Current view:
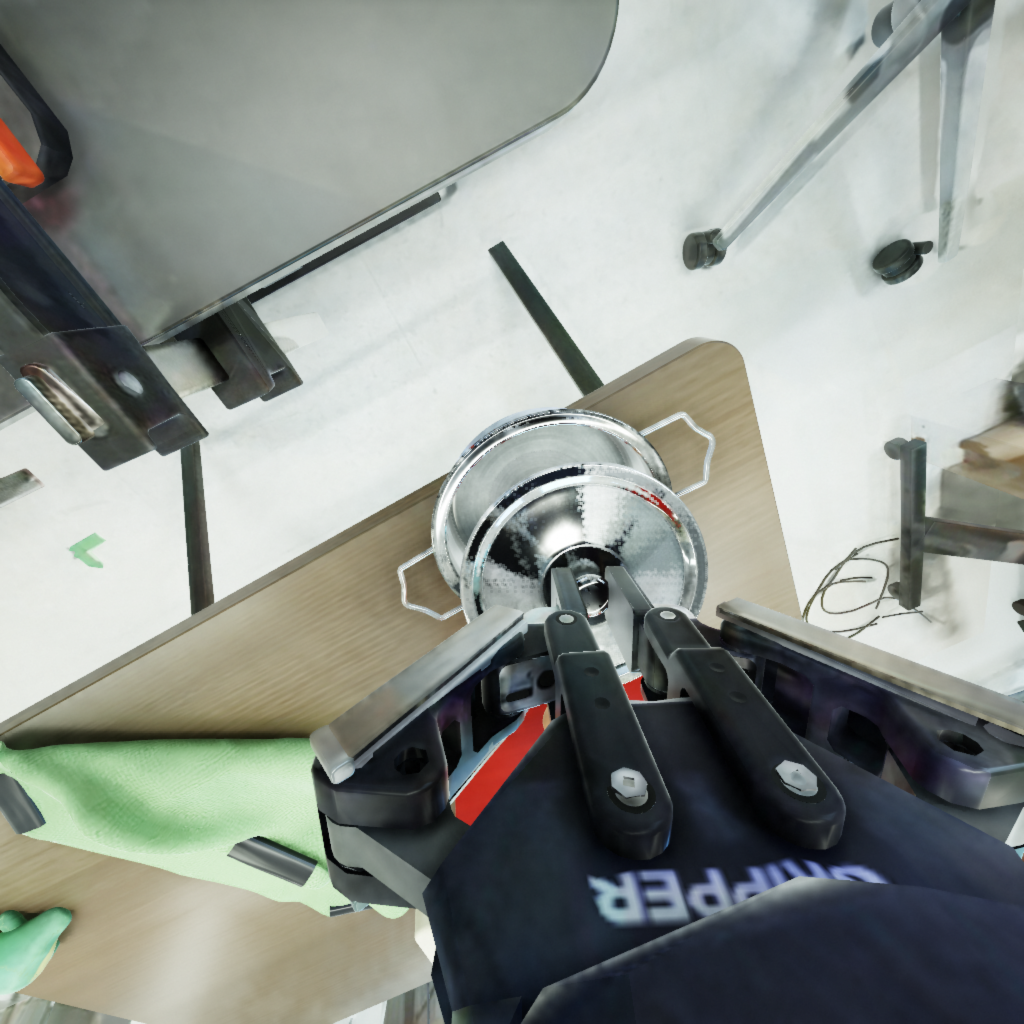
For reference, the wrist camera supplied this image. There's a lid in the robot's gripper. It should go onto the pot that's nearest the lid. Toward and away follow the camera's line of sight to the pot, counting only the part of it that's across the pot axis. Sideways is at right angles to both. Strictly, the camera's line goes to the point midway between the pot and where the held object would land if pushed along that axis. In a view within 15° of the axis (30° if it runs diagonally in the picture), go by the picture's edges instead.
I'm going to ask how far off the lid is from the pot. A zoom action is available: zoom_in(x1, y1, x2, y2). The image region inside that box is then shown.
zoom_in(310, 280, 840, 810)
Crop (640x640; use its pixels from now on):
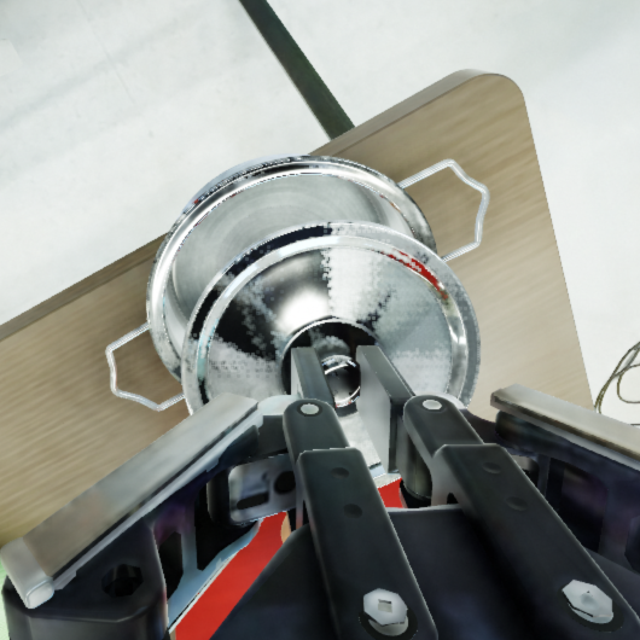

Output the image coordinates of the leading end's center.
(330, 366)

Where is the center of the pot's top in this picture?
(297, 304)

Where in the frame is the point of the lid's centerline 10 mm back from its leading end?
(336, 380)

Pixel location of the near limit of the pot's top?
(233, 174)

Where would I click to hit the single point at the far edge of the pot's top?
(346, 404)

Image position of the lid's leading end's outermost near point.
(267, 234)

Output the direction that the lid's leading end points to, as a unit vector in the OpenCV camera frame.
[-0.04, -0.27, 0.96]

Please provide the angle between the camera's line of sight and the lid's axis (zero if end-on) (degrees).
27.0

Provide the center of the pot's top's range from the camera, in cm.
18.0 cm

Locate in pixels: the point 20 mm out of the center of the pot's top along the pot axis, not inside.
(313, 337)

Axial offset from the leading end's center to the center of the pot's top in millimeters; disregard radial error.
15 mm

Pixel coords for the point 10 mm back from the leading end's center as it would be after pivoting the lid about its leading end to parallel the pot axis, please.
(340, 385)

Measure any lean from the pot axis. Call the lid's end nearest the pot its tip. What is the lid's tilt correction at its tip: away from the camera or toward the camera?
The tip needs 13.8° toward the camera.

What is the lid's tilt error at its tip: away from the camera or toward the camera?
The tip is off by 13.8° away from the camera.

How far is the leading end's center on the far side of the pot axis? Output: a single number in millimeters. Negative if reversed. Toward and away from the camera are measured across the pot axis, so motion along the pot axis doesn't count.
18

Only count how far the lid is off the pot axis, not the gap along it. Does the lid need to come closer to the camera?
Yes.
